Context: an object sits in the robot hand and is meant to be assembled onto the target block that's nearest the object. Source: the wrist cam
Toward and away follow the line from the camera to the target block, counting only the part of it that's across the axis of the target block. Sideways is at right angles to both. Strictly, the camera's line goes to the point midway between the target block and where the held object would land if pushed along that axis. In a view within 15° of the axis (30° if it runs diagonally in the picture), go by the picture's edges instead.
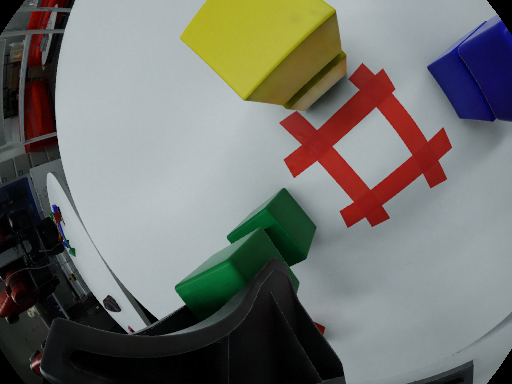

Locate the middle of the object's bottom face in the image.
(254, 269)

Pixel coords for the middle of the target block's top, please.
(263, 248)

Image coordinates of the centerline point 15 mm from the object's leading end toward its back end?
(246, 279)

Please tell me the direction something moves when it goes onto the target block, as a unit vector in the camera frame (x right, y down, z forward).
[0.41, -0.34, 0.85]

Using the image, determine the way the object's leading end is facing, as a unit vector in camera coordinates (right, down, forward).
[0.34, -0.17, 0.93]

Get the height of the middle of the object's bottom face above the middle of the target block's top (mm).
17.5

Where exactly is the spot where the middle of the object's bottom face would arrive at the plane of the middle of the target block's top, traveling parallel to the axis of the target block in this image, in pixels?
(263, 255)

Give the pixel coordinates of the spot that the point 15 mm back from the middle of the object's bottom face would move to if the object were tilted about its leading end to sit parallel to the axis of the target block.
(245, 282)

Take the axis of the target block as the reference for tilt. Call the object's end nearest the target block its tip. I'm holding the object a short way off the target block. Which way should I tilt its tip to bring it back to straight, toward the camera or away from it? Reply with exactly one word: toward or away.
toward

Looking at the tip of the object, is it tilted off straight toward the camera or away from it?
Away

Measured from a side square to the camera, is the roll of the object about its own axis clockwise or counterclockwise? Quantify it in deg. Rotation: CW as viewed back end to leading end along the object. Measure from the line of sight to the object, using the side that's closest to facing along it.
24° clockwise

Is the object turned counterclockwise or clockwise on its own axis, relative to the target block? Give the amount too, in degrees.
4° clockwise

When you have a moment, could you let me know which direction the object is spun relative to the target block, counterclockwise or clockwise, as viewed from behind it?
Clockwise

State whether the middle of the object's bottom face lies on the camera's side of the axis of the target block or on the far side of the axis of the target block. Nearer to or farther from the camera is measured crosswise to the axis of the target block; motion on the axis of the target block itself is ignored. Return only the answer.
far side

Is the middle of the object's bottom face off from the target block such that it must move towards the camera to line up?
yes

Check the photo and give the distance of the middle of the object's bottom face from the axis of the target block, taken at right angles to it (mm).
6.3
